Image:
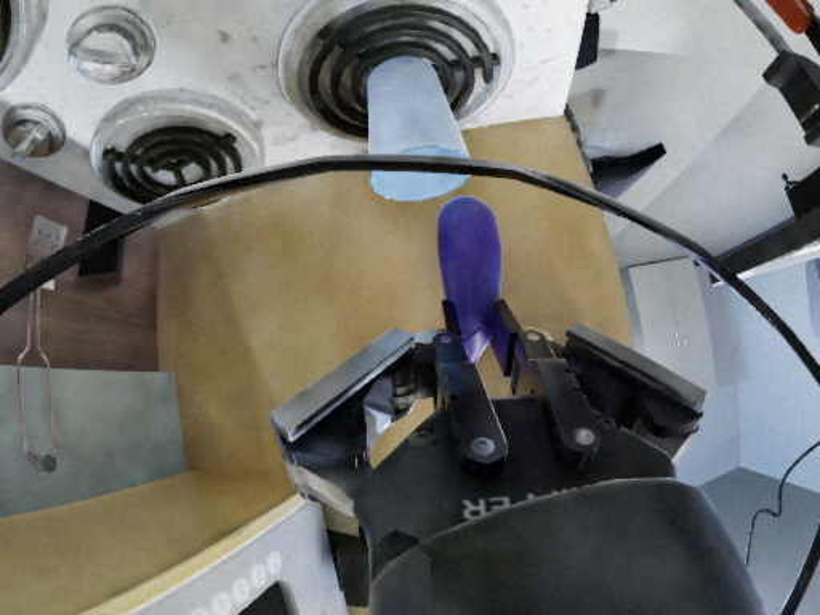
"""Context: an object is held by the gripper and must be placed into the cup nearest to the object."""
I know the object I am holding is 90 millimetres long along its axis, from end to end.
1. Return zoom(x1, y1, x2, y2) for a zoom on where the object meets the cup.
zoom(340, 90, 650, 400)
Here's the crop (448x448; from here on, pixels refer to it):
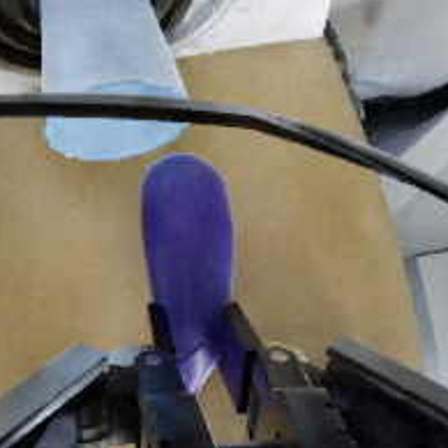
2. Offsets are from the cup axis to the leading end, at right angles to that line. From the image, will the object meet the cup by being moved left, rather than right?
Yes
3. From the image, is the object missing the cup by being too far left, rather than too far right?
No
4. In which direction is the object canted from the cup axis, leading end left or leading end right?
Right
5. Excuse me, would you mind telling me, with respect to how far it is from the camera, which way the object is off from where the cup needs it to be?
Too far from the camera
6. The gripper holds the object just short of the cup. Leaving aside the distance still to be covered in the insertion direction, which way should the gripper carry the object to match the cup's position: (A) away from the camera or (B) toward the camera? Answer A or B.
B
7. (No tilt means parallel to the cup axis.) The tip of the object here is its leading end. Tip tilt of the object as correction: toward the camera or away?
As correction, the tip should be tilted 10° away from the camera.
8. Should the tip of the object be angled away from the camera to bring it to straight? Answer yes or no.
yes
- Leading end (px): (178, 154)
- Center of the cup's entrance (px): (118, 125)
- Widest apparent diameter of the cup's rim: 144 px
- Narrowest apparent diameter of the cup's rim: 72 px
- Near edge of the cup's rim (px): (105, 86)
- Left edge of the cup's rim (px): (48, 141)
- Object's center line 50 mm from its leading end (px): (191, 297)
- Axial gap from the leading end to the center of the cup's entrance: 5 mm
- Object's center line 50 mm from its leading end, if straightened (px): (207, 292)
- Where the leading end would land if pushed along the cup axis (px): (175, 141)
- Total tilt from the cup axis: 12°
